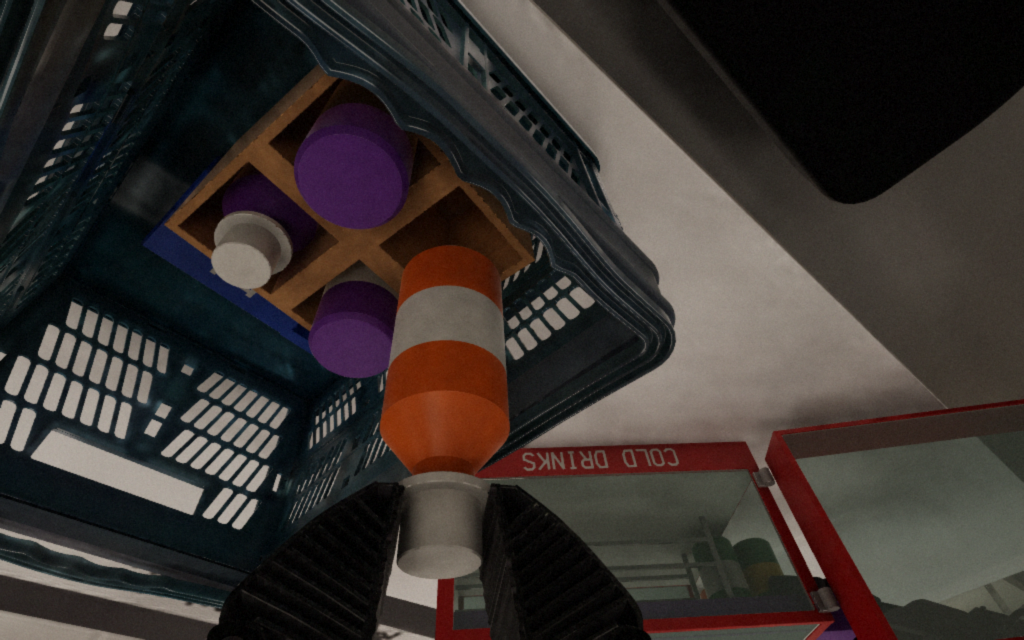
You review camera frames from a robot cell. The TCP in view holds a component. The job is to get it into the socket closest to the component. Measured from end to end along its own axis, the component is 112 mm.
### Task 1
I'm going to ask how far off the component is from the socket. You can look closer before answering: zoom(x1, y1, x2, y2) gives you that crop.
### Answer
zoom(150, 50, 740, 640)
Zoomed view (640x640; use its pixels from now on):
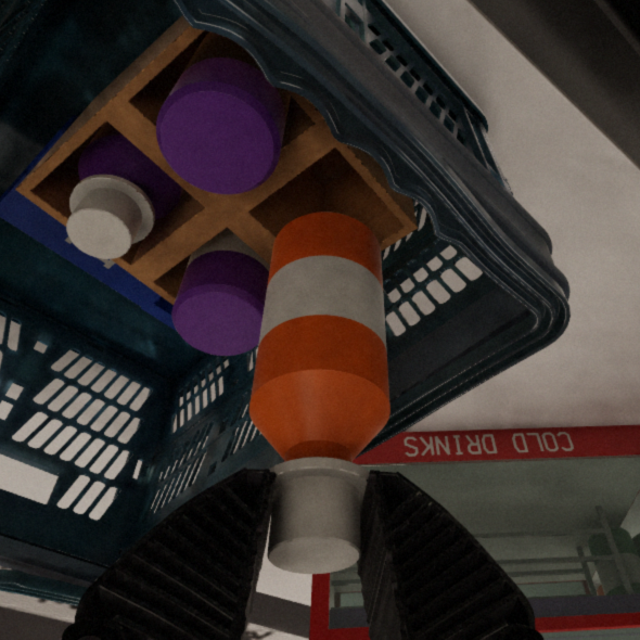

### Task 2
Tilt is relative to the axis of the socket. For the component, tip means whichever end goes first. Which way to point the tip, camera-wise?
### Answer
Away from the camera.

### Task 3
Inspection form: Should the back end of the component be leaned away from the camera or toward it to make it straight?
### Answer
The back end should be leaned 5° toward the camera.

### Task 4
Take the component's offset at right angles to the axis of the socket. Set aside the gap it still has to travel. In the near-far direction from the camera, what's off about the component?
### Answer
It's too near the camera.
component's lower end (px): (327, 250)
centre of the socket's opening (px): (328, 219)
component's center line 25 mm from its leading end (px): (325, 297)
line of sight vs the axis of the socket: 32°
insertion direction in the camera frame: [-0.06, -0.63, 0.77]
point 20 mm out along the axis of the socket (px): (326, 246)
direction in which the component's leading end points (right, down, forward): [-0.05, -0.70, 0.71]
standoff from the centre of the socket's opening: 27.4 mm
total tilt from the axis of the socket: 5°
